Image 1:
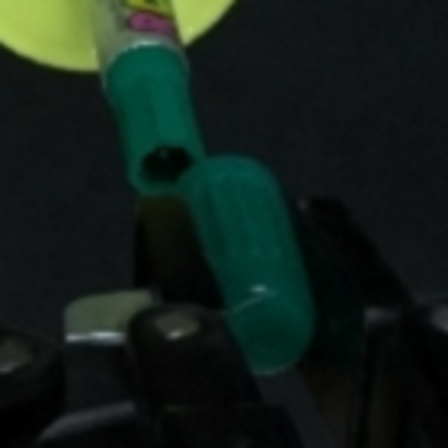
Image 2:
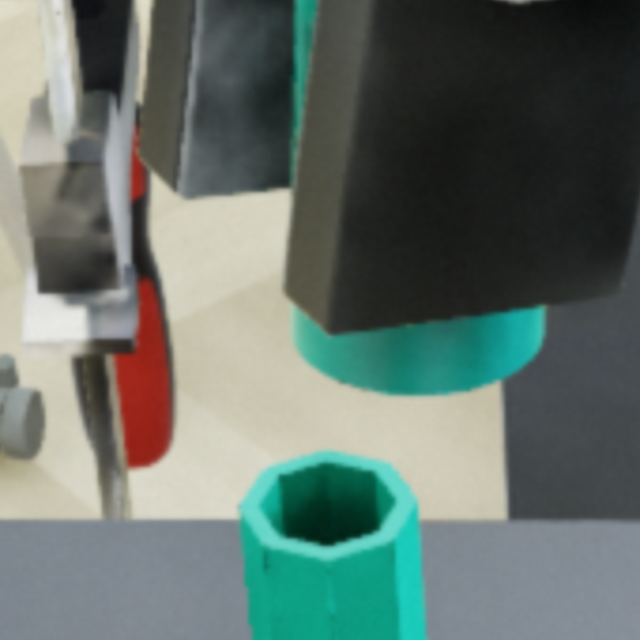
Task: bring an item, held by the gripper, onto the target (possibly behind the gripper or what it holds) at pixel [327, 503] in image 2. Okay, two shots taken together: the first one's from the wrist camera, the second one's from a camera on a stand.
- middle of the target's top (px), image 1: [167, 170]
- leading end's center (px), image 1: [222, 204]
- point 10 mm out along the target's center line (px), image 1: [175, 204]
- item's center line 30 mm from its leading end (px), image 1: [257, 323]
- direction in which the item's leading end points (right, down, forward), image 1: [0.02, -0.47, 0.88]
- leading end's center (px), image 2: [413, 330]
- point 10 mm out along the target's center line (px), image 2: [318, 395]
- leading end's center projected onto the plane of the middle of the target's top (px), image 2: [424, 523]
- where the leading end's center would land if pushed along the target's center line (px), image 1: [204, 145]
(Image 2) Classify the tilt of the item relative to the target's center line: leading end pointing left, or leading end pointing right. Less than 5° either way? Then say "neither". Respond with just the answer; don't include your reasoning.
neither
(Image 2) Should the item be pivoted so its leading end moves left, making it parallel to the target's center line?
no
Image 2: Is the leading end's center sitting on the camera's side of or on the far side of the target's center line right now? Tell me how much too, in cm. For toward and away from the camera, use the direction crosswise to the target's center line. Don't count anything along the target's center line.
camera's side, 0.3 cm
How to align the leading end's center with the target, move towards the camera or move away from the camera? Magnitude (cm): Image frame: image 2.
away, 0.3 cm
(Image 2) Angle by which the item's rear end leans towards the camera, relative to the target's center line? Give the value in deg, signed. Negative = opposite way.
-3
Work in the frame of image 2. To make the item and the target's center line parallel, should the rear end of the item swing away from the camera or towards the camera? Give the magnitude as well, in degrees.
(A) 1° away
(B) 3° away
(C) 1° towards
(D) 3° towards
D
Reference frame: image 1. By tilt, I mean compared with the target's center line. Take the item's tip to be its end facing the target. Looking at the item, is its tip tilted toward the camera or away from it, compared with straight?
away
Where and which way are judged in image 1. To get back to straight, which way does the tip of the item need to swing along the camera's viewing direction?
Toward the camera
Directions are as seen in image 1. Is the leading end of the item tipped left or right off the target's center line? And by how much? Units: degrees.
0°
